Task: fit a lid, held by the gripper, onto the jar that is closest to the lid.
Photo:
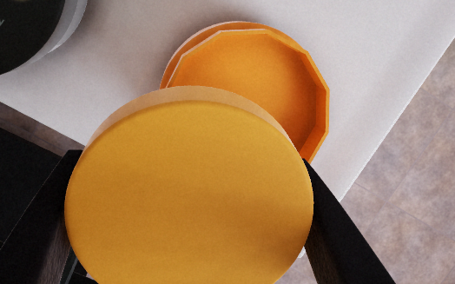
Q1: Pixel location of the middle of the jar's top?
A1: [247, 116]

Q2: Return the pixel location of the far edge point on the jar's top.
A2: [266, 193]

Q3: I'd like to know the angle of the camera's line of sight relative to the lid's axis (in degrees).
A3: 31°

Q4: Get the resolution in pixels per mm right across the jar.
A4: 2.6

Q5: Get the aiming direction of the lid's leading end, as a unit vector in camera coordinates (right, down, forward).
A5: [-0.08, -0.34, 0.94]

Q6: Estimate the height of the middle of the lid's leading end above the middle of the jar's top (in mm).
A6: 26.3 mm

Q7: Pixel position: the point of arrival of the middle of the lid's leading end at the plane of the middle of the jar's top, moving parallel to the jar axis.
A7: [190, 163]

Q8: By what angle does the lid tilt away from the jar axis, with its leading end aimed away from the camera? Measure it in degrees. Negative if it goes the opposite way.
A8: -7

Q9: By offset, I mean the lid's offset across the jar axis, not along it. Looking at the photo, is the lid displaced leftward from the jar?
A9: Yes

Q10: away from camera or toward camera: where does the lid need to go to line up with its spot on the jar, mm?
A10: toward camera, 12.8 mm

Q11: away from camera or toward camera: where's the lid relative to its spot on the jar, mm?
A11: away from camera, 12.8 mm
